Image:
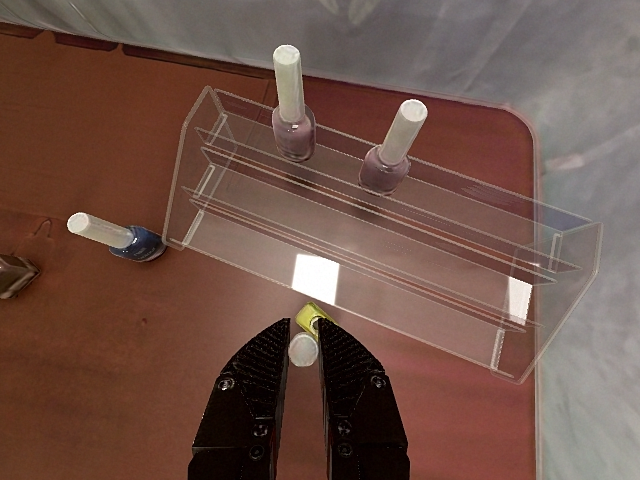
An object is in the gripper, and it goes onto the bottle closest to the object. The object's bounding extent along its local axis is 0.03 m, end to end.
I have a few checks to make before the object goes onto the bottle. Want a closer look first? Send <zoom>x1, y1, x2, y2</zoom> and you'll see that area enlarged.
<zoom>260, 280, 360, 380</zoom>
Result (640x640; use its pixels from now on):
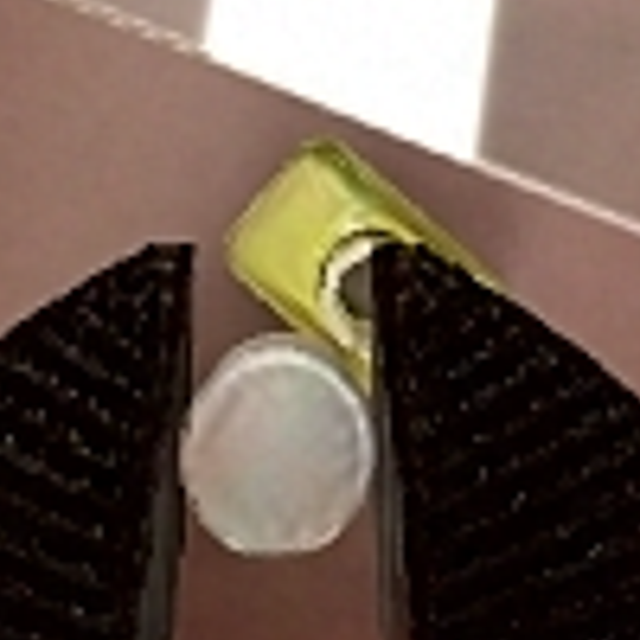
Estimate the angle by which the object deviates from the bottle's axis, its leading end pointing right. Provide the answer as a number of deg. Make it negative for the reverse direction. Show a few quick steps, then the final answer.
Leading end at (282, 420)
30 mm back along its center line: (277, 452)
If it were straight, that would be at (268, 473)
The difference has a component of 8.7 px right
At about 12.57 px/mm, that's 8.7 / 12.57 = 0.7 mm
Its tail end leans asin(0.7 / 30) = 1° that way, so its leading end points left
Answer: -1
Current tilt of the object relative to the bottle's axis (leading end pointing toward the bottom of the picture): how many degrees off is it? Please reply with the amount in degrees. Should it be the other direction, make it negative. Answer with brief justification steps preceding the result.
Leading end at (282, 420)
30 mm back along its center line: (277, 452)
If it were straight, that would be at (268, 473)
The difference has a component of 20.4 px toward the top of the picture
At about 13.49 px/mm, that's 20.4 / 13.49 = 1.5 mm
Its tail end leans asin(1.5 / 30) = 3° that way, so its leading end points toward the bottom of the picture
Answer: +3
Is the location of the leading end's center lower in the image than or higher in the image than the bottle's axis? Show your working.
Leading end at (282, 420), bottle at (373, 297)
Gap along the axis ≈ 21.3 mm
Pushed straight on, it lands at (289, 393)
Its miss has a component of 96.2 px toward the bottom of the picture
Scale that way ≈ 9.64 px/mm
Offset = 96.2 / 9.64 = 10.0 mm
Answer: lower
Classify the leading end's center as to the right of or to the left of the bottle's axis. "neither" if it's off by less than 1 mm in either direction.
left
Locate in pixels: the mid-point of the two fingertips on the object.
(281, 362)
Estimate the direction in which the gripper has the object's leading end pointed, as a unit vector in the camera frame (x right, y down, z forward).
[-0.04, 0.30, 0.95]
